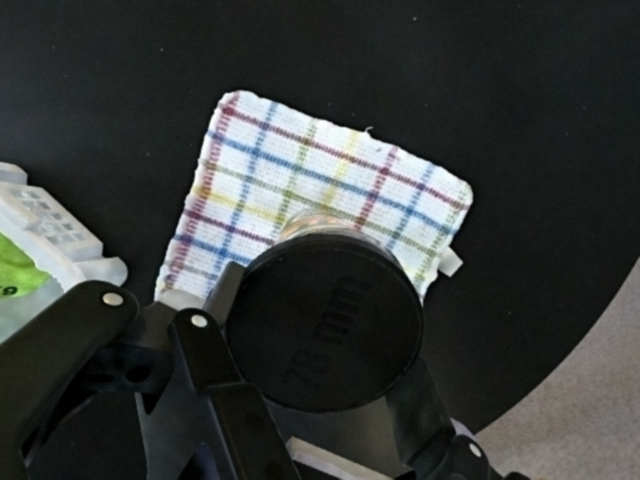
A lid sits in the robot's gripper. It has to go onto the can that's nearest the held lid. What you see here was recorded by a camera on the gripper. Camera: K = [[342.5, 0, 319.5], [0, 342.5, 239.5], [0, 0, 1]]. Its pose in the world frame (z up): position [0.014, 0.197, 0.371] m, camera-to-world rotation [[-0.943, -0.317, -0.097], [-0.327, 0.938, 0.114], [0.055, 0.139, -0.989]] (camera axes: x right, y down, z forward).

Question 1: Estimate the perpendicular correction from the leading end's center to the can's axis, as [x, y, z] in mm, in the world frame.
[-4.3, -2.5, 0.0]

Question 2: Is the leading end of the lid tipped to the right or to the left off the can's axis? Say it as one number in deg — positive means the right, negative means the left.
+4

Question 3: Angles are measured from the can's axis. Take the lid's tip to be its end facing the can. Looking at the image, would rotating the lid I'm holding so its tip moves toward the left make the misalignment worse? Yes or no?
No

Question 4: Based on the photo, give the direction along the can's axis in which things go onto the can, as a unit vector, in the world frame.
[0.00, 0.00, -1.00]

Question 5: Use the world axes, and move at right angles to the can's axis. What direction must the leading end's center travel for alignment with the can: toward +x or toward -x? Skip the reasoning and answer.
-x

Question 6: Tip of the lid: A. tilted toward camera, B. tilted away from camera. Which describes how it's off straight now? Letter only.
A

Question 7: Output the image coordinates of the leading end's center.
[323, 323]

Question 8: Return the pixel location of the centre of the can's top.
[331, 308]

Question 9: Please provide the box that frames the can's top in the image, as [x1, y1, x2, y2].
[250, 227, 410, 384]

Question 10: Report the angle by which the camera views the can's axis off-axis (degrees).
20 degrees

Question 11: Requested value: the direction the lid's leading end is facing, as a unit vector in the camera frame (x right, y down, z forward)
[-0.03, -0.34, 0.94]

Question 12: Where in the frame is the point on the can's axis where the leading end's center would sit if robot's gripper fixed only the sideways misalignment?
[335, 321]

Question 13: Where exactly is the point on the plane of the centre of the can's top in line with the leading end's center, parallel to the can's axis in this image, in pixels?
[320, 310]
